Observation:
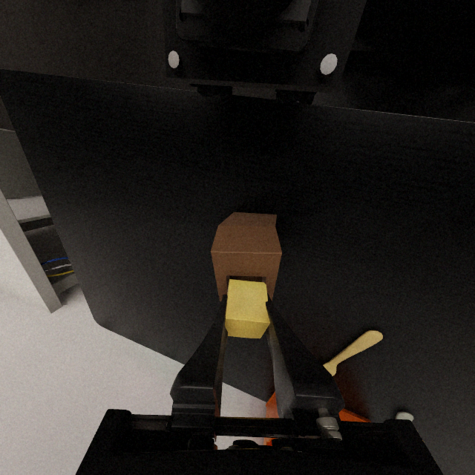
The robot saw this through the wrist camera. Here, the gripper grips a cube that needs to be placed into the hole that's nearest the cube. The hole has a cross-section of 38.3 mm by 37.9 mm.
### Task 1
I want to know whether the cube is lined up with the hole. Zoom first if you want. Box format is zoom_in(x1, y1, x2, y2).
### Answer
zoom_in(210, 260, 310, 360)
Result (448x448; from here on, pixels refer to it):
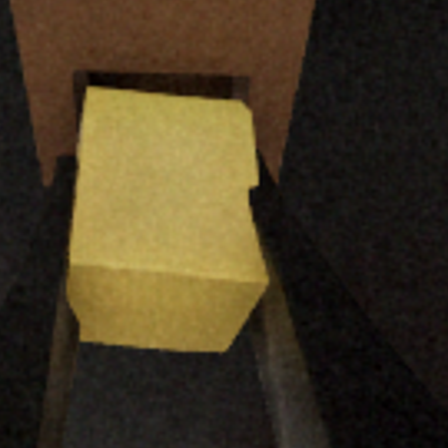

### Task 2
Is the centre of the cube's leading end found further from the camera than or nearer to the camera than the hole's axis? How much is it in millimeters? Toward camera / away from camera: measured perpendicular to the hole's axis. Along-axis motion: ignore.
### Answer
1.7 mm nearer

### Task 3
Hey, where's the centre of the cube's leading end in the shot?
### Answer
(156, 138)

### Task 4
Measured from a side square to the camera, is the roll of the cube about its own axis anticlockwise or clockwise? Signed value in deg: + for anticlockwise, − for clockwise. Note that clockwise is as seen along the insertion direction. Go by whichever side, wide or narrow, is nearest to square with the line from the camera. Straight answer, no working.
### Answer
-9

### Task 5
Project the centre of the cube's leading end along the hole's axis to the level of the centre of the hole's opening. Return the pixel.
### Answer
(156, 121)

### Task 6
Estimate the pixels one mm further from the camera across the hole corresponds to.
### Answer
2.6

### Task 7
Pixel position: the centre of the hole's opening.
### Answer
(159, 125)

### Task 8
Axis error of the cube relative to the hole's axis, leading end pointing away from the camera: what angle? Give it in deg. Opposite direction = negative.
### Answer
-1

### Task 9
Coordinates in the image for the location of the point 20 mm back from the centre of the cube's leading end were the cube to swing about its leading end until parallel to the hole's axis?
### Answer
(154, 228)

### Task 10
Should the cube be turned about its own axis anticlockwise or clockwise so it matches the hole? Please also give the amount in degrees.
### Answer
8° anticlockwise

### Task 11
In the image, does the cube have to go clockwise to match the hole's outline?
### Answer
No.

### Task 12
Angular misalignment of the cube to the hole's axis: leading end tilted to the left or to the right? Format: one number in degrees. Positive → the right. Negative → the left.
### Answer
-2

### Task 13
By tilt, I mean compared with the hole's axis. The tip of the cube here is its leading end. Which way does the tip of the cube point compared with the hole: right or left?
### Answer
Left

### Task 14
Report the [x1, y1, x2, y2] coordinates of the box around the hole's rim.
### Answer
[69, 70, 251, 174]

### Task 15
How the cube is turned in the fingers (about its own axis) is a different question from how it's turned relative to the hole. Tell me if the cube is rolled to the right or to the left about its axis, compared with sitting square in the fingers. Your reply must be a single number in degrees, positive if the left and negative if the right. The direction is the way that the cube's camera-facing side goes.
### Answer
-7
